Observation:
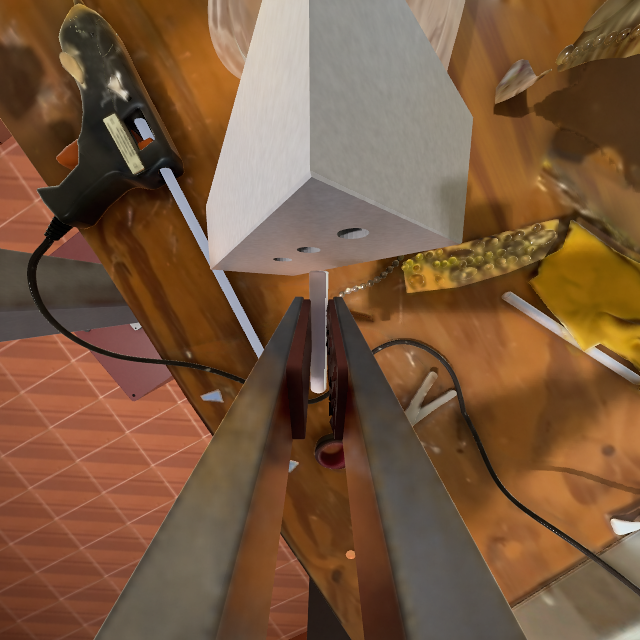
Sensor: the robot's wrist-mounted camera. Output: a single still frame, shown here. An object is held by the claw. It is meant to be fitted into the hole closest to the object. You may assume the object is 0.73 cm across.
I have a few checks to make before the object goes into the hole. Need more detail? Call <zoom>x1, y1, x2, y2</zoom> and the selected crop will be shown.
<zoom>240, 200, 410, 370</zoom>
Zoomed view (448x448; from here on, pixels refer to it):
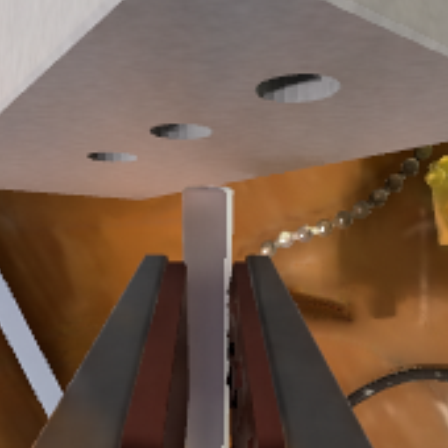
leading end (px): [207, 187]
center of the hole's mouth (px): [180, 132]
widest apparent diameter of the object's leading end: 51 px
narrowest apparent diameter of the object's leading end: 4 px
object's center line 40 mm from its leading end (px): [207, 431]
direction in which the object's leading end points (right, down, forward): [0.00, -0.95, -0.32]
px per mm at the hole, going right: 6.8
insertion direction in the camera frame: [0.00, -0.99, -0.12]
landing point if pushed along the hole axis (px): [207, 126]
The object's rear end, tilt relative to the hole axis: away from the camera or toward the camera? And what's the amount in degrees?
away, 12°
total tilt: 12°
